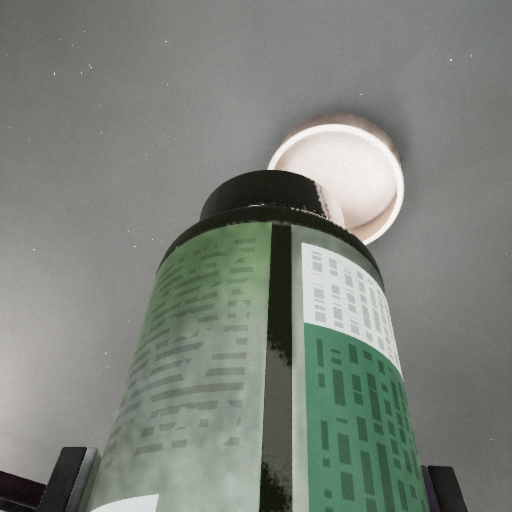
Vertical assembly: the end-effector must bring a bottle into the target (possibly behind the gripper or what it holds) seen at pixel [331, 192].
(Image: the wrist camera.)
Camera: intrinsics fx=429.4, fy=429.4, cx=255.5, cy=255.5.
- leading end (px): (271, 229)
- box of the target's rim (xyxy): [269, 130, 397, 246]
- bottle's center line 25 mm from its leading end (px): (268, 286)
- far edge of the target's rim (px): (315, 244)
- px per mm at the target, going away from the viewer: 2.4
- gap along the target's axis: 33.3 mm
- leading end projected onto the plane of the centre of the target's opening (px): (287, 189)

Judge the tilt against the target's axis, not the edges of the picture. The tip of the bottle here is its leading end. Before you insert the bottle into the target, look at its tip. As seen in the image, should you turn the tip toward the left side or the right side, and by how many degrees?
The right side, 11.2 degrees

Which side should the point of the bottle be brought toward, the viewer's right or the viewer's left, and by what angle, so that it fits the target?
The viewer's right, 11.2°

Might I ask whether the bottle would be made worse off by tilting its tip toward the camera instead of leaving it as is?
Yes

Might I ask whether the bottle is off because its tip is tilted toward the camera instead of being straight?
Yes

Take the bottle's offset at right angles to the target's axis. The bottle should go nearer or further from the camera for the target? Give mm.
Nearer, 3.3 mm.

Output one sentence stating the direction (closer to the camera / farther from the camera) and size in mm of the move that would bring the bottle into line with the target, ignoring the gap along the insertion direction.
Move it 3.3 mm closer to the camera.
